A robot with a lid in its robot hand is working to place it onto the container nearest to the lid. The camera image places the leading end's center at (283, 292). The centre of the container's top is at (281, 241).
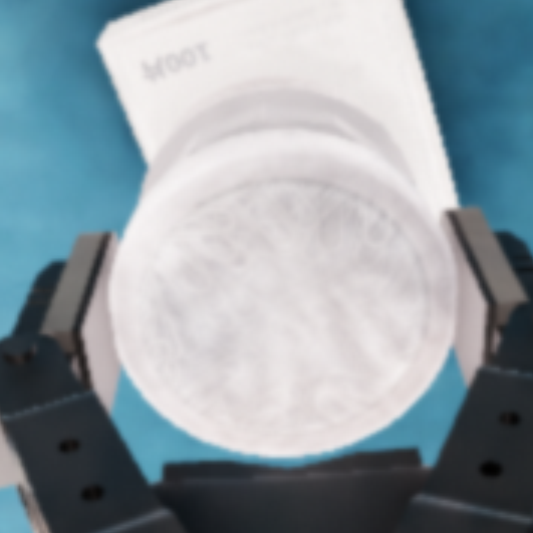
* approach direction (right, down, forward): [0.00, -0.43, 0.90]

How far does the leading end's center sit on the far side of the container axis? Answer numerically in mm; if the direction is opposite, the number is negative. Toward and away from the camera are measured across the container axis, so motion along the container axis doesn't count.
-2.7
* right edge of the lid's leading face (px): (449, 275)
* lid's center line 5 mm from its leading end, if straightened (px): (284, 306)
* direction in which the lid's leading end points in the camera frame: [0.03, -0.36, 0.93]
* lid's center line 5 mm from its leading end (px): (284, 304)
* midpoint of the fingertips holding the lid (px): (281, 268)

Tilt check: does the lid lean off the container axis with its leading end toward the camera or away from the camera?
away
